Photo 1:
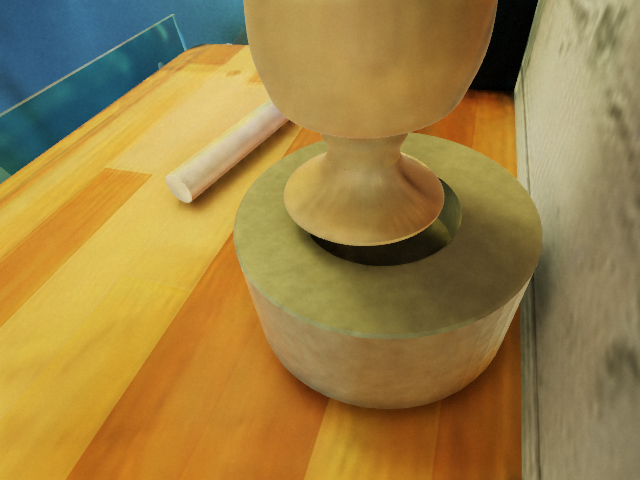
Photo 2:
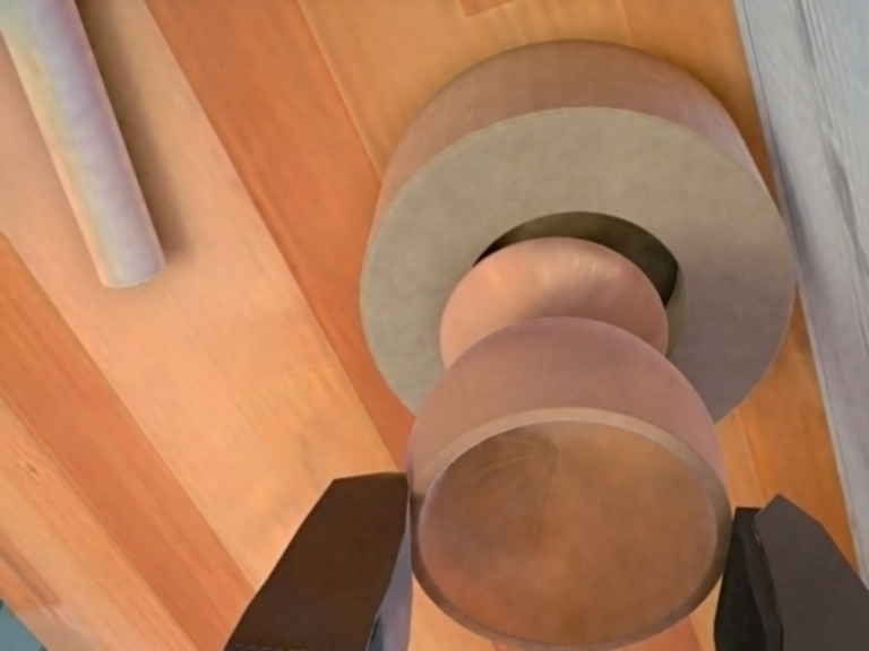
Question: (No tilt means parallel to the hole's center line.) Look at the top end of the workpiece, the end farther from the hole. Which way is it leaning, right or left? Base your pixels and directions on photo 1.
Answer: Right
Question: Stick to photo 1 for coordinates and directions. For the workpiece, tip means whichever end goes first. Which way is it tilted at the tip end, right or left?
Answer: left
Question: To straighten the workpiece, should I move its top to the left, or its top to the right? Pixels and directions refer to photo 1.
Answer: Top to the left
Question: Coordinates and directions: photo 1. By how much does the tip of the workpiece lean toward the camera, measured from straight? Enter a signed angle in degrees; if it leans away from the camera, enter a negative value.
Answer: 3°
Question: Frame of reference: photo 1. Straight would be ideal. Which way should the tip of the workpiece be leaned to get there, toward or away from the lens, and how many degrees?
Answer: Away from the lens, 3°
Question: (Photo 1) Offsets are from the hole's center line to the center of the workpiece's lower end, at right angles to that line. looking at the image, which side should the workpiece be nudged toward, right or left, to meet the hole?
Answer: right
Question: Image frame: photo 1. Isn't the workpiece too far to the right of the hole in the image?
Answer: No
